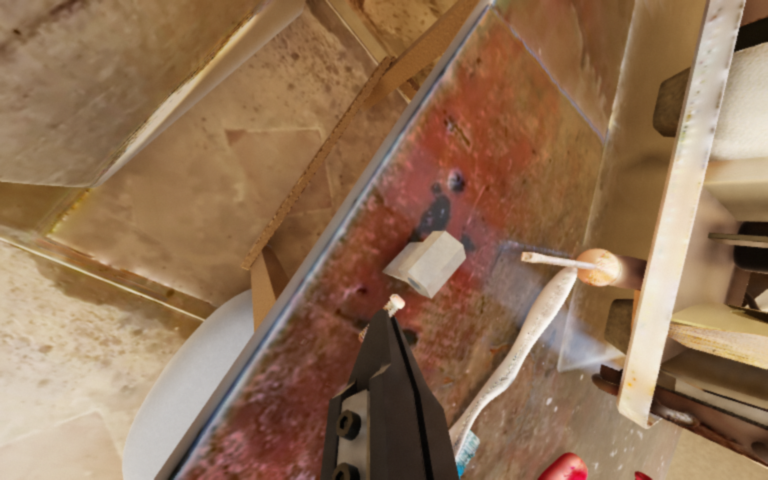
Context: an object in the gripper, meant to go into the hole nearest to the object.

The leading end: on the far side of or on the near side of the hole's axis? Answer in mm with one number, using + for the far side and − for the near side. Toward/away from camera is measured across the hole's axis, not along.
2.5
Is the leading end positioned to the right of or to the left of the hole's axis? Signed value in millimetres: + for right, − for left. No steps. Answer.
-0.3
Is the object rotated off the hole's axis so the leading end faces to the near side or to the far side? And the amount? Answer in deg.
Near side, 16 degrees
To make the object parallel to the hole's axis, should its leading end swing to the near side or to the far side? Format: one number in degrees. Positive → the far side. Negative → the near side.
16
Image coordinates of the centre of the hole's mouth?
(414, 283)
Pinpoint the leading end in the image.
(400, 297)
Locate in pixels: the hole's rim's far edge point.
(412, 285)
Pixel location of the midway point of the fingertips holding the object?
(386, 308)
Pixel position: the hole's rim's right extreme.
(420, 289)
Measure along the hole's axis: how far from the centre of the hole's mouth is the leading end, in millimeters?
7.4 mm
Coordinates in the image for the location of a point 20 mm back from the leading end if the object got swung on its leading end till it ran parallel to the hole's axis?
(365, 336)
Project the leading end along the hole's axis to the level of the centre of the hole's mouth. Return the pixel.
(412, 284)
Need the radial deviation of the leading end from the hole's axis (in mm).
2.6 mm
